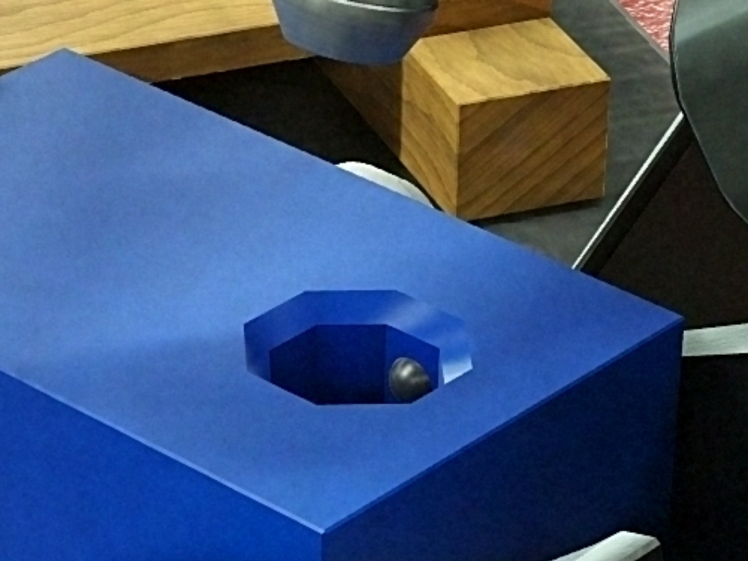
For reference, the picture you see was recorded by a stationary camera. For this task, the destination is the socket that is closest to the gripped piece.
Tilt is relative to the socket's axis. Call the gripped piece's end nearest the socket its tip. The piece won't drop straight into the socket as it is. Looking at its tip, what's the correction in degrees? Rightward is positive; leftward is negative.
+10°
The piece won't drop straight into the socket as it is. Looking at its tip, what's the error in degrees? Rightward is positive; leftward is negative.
-10°
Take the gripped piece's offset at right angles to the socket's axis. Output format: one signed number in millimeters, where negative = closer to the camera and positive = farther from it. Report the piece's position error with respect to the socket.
-2
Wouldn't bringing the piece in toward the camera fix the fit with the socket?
No
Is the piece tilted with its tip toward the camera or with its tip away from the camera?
It's tilted 14° with its tip toward the camera.
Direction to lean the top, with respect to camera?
Toward the camera.
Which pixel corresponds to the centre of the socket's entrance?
(357, 346)
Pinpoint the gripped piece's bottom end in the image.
(342, 49)
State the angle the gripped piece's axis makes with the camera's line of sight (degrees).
78
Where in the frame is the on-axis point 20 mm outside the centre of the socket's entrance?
(361, 165)
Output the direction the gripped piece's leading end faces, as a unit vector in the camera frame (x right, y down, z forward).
[-0.19, 0.92, 0.34]
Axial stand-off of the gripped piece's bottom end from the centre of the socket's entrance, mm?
33 mm
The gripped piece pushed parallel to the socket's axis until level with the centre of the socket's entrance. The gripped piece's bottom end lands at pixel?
(337, 355)
